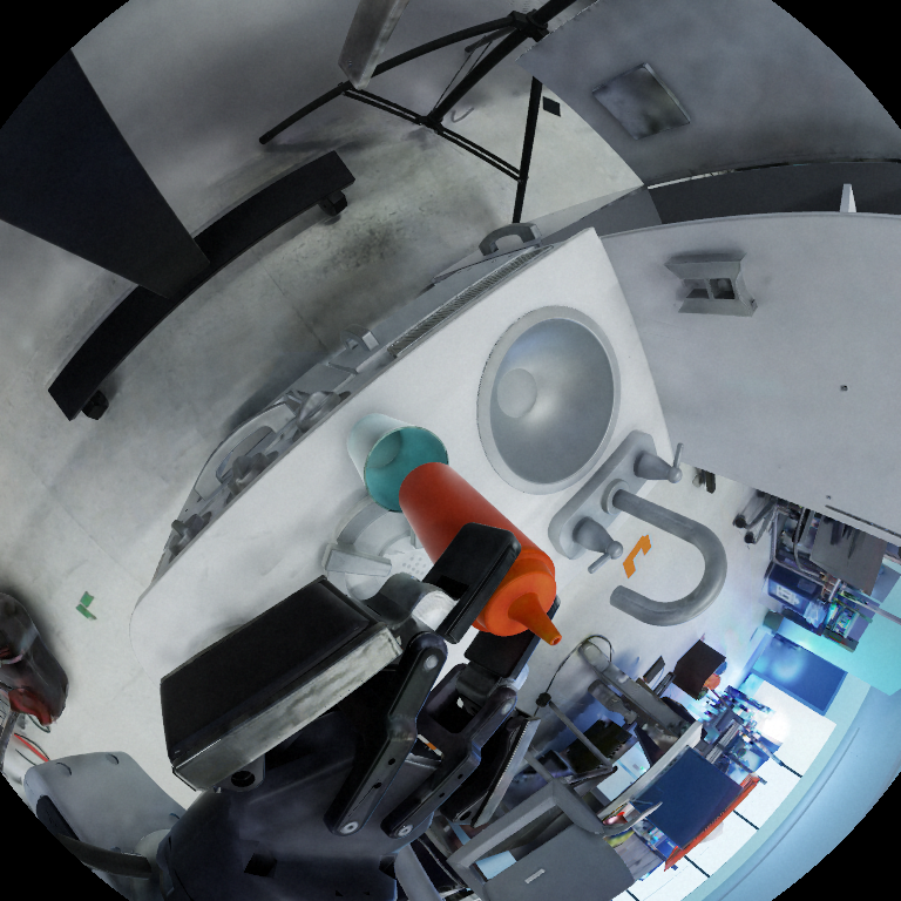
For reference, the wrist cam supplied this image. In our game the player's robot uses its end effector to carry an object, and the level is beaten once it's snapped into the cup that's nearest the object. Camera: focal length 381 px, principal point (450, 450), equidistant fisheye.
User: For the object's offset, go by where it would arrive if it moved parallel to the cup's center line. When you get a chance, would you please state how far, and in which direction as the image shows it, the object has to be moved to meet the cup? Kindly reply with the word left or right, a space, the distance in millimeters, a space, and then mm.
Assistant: left 8.2 mm

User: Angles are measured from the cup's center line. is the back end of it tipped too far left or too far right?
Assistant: left

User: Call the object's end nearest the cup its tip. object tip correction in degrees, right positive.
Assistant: -4.3

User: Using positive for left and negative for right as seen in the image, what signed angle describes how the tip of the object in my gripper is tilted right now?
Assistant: -4.3°

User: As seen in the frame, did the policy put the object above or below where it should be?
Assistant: Below

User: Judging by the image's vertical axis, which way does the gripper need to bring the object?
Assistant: Up

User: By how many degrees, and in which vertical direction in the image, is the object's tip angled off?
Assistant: 3.1° up
